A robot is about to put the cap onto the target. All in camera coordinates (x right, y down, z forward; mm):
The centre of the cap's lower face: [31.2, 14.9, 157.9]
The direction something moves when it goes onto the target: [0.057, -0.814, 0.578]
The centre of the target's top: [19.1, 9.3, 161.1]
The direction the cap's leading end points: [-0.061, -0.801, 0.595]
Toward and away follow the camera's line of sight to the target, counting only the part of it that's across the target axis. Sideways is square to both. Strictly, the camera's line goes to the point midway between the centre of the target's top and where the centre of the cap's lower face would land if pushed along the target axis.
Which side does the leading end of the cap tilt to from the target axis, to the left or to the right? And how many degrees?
7 degrees left
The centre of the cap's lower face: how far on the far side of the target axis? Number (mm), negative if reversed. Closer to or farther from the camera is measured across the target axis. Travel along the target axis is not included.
2
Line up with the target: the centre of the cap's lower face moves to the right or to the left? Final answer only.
Left
